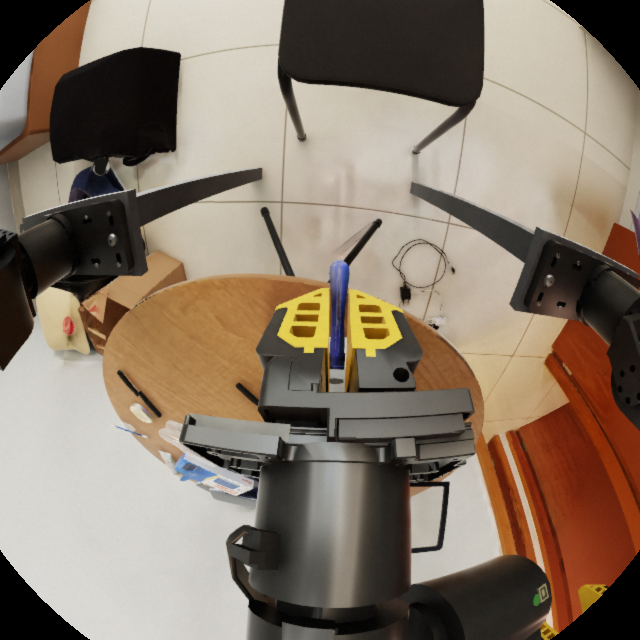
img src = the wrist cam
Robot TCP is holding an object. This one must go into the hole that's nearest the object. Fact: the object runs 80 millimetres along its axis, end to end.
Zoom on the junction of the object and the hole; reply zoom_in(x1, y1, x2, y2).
zoom_in(290, 310, 390, 410)
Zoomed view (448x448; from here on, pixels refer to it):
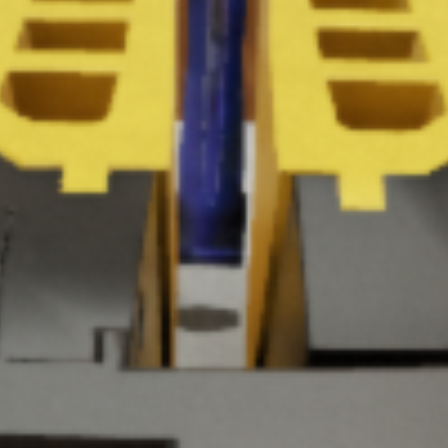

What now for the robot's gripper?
Tilt the object's rear end 2 deg to the far side, pivoting on its leading end. Shift the object 1 mm left. Then push it straight in.

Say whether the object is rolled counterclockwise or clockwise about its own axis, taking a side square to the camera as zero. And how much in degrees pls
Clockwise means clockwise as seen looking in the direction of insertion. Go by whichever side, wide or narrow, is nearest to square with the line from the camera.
0 deg
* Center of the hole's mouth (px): (201, 319)
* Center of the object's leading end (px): (207, 260)
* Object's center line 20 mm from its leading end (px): (211, 165)
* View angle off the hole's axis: 44 deg
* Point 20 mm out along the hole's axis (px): (205, 229)
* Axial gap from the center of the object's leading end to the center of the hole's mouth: 13 mm
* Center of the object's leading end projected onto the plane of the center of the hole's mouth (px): (204, 319)
